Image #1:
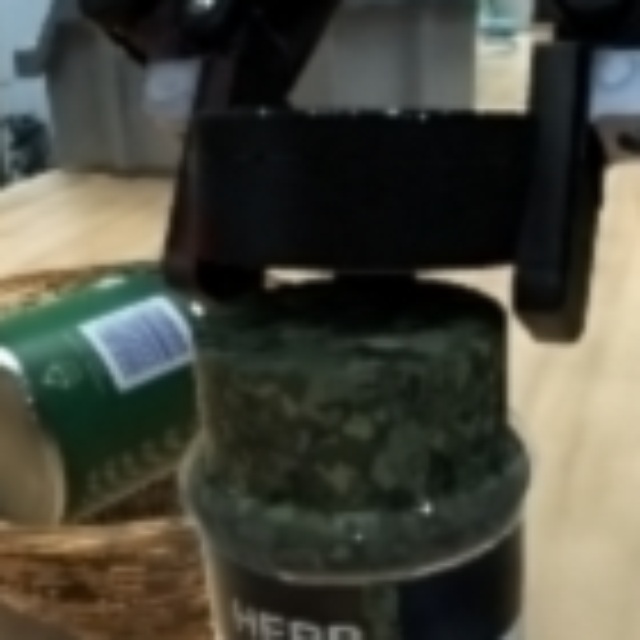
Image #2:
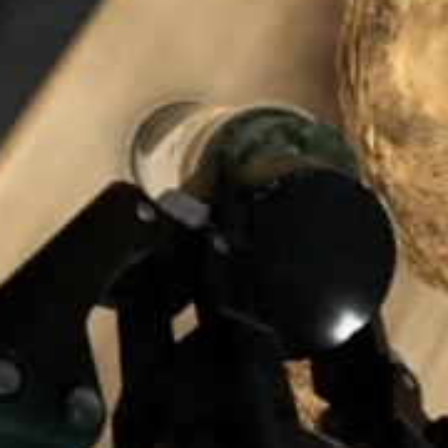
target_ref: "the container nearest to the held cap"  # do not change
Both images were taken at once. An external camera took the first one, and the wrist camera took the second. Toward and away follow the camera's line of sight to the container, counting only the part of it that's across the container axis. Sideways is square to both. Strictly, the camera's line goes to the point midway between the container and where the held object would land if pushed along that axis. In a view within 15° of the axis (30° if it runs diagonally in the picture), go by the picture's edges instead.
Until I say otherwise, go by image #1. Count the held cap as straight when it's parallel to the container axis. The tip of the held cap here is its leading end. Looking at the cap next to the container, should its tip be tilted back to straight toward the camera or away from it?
Its tip should be tilted back away from the camera.

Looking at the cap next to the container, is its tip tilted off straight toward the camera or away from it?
Its tip is tilted off toward the camera.

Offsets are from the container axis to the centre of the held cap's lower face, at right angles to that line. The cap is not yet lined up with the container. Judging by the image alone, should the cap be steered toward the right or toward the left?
Toward the left

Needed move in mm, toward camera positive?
14.1 mm

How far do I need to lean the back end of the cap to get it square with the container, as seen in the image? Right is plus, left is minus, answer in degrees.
-3°

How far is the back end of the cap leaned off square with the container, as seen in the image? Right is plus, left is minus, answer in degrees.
3°
